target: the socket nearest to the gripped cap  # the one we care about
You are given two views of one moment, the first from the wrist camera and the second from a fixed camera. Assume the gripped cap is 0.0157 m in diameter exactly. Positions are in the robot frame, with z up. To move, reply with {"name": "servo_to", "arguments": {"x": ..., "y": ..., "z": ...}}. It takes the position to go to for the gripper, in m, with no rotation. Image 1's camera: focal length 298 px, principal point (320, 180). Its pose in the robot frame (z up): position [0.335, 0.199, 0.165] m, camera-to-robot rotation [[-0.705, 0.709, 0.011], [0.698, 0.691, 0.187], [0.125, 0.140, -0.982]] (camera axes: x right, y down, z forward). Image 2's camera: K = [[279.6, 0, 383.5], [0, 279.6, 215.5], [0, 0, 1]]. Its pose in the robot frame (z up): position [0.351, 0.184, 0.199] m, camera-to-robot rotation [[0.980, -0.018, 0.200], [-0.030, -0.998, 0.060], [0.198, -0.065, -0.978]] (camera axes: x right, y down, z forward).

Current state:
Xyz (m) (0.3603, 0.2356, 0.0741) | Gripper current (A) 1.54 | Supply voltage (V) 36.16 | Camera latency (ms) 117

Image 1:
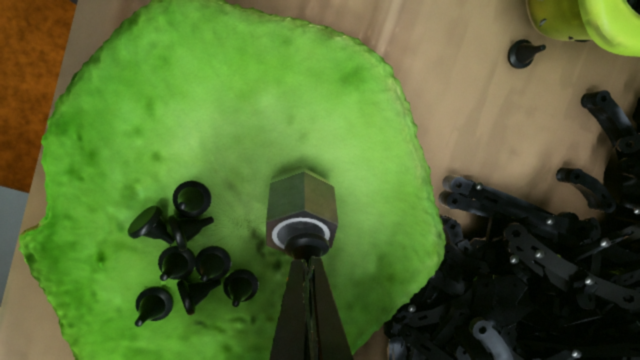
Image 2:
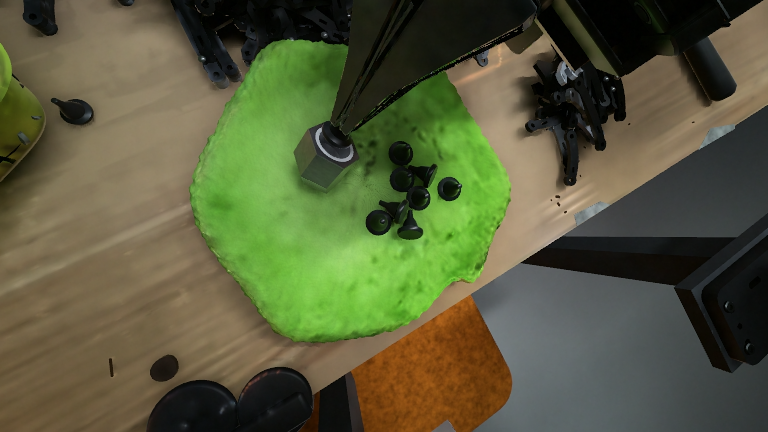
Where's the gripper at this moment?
(0.3603, 0.2356, 0.0741)
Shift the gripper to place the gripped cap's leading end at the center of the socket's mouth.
{"name": "servo_to", "arguments": {"x": 0.3603, "y": 0.2330, "z": 0.0718}}
